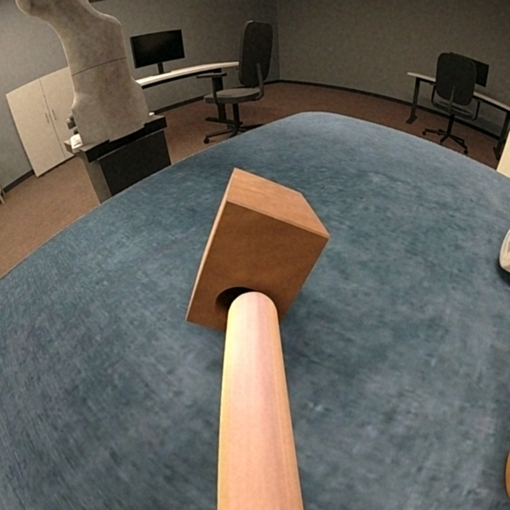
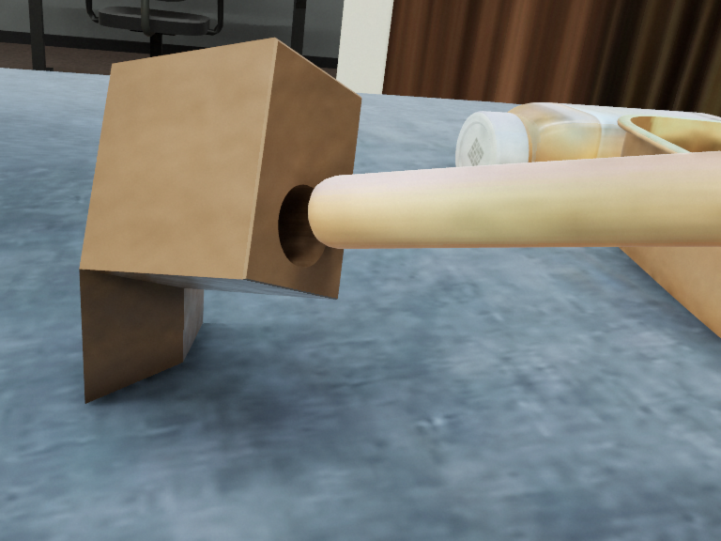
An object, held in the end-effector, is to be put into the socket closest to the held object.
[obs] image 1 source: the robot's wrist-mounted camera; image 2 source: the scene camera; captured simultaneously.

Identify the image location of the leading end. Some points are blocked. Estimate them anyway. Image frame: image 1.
[252, 305]
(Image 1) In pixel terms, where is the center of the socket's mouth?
[240, 307]
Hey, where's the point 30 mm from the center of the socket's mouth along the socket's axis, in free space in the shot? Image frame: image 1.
[238, 382]
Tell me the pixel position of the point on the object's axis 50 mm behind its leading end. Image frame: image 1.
[261, 457]
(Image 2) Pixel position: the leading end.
[320, 213]
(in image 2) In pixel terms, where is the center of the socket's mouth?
[304, 226]
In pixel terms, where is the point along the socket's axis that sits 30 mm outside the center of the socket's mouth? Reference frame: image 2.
[434, 227]
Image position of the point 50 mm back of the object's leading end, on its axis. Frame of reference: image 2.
[556, 205]
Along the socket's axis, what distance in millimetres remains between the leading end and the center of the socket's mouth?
2 mm
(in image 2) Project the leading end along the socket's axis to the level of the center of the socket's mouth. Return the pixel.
[314, 213]
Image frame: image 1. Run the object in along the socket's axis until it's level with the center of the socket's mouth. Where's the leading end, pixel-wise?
[252, 302]
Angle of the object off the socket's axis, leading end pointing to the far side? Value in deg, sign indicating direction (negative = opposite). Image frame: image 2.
-1
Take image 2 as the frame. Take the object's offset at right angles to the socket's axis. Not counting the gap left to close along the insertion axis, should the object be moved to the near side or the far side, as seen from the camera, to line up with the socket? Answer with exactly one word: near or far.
near
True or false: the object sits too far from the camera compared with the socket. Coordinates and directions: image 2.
True
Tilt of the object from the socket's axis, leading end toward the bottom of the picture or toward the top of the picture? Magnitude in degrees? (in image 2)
Down, 1 deg
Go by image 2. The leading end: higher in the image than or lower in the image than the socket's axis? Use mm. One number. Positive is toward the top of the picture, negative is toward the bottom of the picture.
3
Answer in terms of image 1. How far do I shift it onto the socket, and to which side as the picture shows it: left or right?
4 mm to the left
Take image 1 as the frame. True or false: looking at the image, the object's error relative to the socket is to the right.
True
